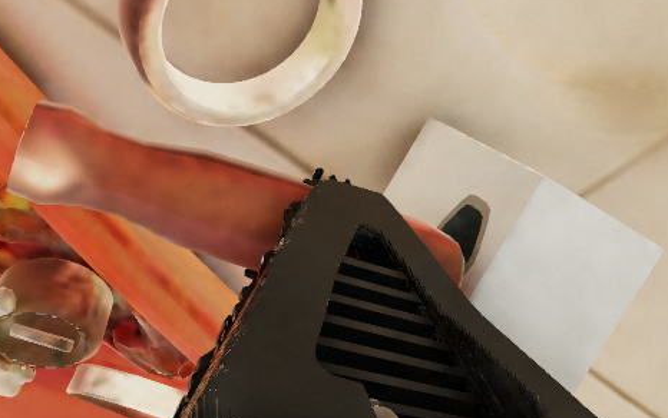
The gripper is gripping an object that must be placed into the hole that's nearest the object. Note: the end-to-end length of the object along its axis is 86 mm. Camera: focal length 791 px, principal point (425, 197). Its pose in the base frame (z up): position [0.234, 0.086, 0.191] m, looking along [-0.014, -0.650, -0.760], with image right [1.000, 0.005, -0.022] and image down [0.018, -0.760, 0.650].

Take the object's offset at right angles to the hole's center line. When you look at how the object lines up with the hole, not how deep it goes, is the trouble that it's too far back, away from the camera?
No
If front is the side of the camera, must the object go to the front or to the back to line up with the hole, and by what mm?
To the back, 10.8 mm.
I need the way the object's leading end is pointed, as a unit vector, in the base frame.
[0.87, -0.48, -0.11]
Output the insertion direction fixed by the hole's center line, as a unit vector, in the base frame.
[0.81, -0.58, 0.00]
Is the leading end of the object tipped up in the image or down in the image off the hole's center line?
up
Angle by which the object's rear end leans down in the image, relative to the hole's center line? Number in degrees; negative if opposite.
9.4
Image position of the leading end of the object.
(454, 278)
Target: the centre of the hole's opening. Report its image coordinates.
(453, 245)
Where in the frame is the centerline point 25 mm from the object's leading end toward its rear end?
(345, 244)
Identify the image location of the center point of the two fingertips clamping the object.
(328, 221)
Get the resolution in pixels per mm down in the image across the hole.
4.5
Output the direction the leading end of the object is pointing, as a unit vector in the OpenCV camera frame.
[0.87, 0.31, 0.39]
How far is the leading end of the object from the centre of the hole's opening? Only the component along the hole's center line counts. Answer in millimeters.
1.3 mm
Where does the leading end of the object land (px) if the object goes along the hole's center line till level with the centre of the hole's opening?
(458, 281)
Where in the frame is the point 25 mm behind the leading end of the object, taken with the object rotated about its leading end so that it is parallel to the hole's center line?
(353, 225)
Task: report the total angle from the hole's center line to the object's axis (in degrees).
9.4
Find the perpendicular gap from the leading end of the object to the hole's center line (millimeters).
12.5
